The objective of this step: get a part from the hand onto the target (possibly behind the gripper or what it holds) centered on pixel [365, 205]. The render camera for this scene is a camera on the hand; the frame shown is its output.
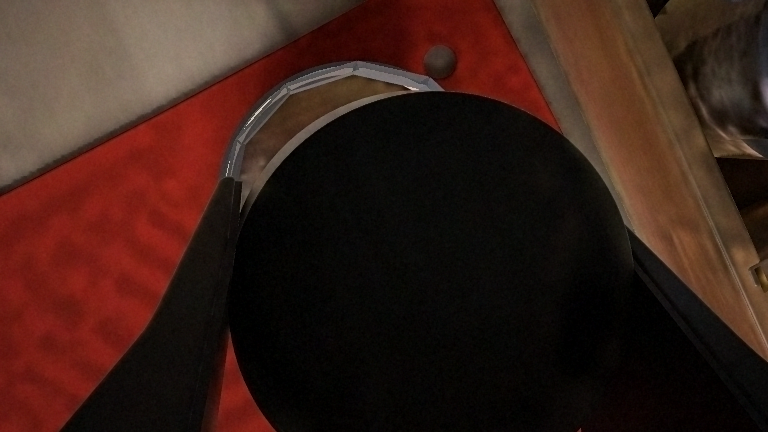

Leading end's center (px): (419, 280)
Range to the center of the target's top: 14.0 cm
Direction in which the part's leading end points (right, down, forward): [-0.17, -0.13, 0.98]
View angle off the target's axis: 6.1°
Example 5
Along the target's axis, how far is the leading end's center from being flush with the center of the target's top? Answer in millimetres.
Unclear from nearly end-on: about 13 to 28 mm. A look from the side would help.
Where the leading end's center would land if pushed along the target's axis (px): (399, 259)
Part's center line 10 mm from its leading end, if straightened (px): (431, 292)
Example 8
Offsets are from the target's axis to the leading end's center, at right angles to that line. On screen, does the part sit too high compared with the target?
No
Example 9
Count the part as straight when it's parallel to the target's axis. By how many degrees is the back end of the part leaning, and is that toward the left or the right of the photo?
3.8°, toward the right.
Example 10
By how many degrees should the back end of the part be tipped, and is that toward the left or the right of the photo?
3.8°, toward the left.
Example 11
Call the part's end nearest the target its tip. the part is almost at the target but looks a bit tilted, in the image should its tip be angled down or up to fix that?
its tip should be angled down.
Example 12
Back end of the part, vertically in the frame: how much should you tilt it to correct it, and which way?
3.2°, up
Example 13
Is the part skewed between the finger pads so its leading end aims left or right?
Left
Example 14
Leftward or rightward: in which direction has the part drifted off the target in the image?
Rightward
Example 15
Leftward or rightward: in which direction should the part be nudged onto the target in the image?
Leftward
